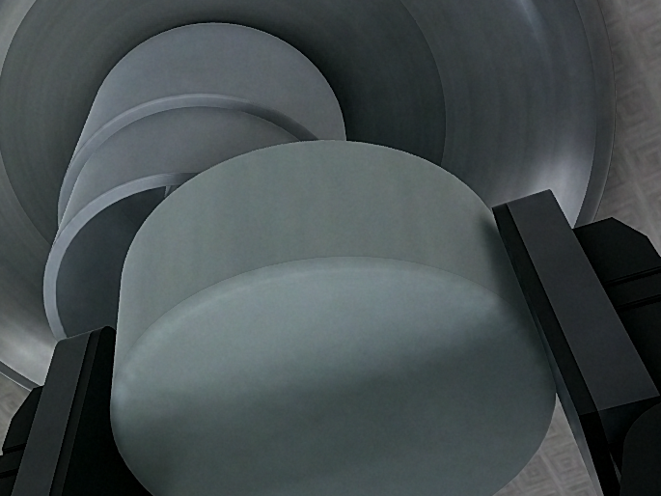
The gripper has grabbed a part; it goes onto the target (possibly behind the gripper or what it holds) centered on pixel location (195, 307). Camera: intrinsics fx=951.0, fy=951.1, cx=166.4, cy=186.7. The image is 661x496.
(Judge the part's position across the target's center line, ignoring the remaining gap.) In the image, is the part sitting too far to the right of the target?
Yes

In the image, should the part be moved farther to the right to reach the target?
No

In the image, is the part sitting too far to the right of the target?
Yes

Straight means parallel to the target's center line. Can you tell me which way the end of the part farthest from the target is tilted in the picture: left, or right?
Right

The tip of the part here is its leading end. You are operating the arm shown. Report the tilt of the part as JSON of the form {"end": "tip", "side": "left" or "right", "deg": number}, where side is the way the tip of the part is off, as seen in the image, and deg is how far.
{"end": "tip", "side": "left", "deg": 4}

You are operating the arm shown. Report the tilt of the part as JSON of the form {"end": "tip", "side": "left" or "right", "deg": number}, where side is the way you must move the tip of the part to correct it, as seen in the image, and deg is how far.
{"end": "tip", "side": "right", "deg": 4}

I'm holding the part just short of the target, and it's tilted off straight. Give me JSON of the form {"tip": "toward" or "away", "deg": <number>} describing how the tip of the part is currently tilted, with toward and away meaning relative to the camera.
{"tip": "toward", "deg": 8}

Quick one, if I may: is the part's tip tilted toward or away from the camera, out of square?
Toward

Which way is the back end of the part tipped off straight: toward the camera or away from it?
The back end is tipped away from the camera.

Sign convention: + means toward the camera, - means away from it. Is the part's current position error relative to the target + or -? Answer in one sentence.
The error is +.

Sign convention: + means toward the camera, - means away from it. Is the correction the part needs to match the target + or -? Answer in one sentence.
The correction is -.
